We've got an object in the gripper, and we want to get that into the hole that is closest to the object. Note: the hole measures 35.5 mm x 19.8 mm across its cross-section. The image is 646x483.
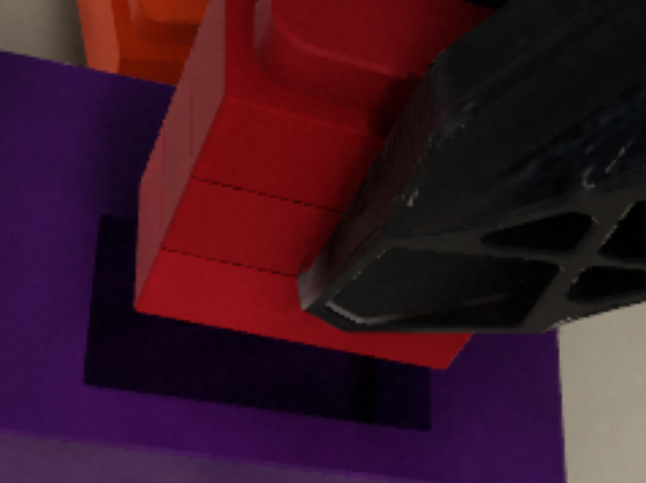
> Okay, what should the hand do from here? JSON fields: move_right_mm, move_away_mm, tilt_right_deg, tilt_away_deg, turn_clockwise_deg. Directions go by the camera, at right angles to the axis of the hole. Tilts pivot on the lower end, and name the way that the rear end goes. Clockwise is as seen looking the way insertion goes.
{"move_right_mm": -0.7, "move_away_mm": -0.3, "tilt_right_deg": -3, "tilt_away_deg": -8, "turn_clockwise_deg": 1}
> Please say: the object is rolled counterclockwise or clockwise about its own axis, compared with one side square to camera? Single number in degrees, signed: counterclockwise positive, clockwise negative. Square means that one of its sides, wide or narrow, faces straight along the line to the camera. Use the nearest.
24
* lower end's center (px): (295, 278)
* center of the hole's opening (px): (266, 323)
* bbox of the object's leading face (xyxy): [133, 181, 446, 371]
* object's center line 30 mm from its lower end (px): (416, 62)
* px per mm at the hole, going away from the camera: 8.2
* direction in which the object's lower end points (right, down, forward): [-0.41, 0.48, 0.77]
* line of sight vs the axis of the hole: 32°
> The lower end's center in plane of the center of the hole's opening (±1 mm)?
no
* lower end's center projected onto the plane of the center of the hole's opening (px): (273, 323)
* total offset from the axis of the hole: 0.7 mm
